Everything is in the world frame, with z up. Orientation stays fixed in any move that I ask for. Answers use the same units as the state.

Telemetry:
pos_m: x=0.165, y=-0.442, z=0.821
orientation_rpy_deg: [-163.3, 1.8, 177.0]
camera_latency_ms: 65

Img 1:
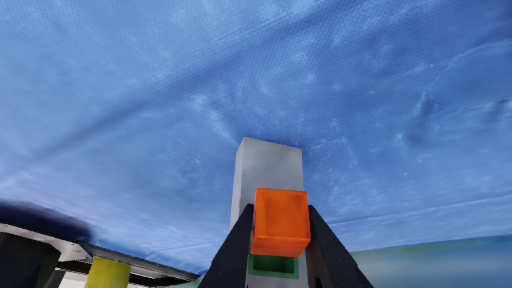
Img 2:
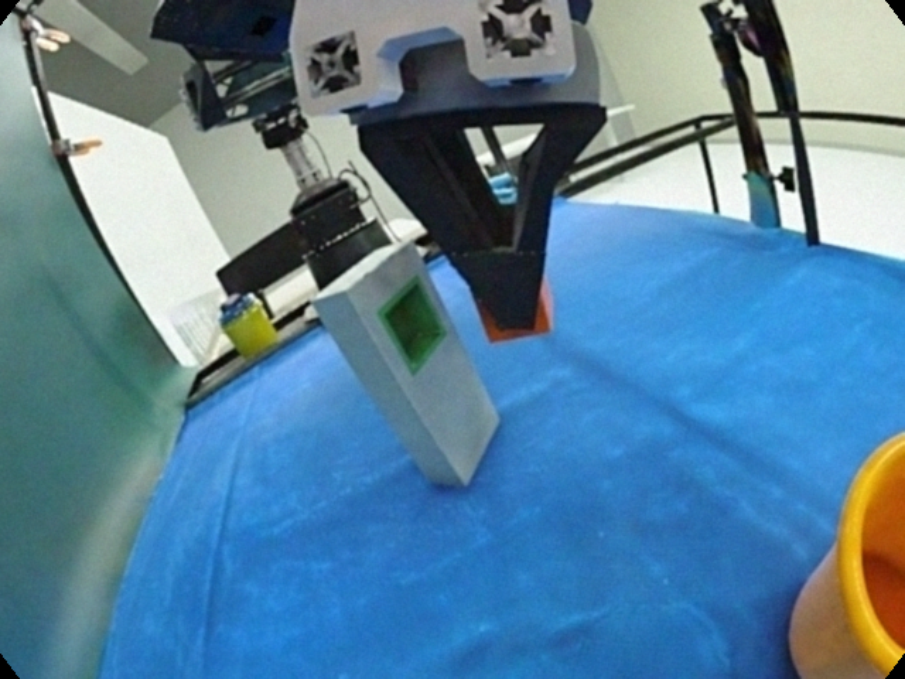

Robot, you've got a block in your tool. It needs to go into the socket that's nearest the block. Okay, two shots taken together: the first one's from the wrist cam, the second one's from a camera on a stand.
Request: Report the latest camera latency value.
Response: 65 ms
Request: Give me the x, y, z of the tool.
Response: x=0.165, y=-0.442, z=0.821
